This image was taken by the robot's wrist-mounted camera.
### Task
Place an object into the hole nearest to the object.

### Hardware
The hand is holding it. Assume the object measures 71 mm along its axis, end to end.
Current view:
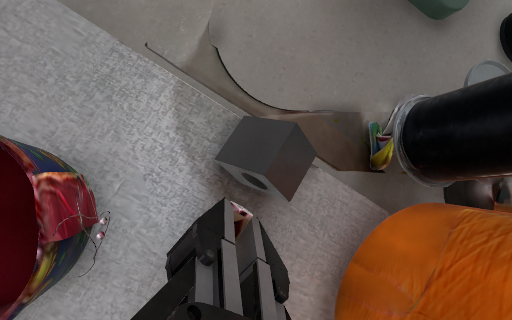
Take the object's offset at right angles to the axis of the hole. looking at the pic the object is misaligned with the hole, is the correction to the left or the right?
to the left
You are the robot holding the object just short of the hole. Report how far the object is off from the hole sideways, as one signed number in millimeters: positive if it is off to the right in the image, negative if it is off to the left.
+1.8 mm
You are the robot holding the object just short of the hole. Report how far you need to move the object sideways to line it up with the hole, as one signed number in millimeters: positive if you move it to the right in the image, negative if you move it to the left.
-1.8 mm
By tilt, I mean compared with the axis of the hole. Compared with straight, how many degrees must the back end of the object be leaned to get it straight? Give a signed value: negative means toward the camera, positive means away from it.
-11°
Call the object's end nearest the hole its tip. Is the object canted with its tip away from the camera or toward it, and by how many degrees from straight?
Tip toward the camera, 11°
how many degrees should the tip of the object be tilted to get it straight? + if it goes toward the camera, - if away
-11°
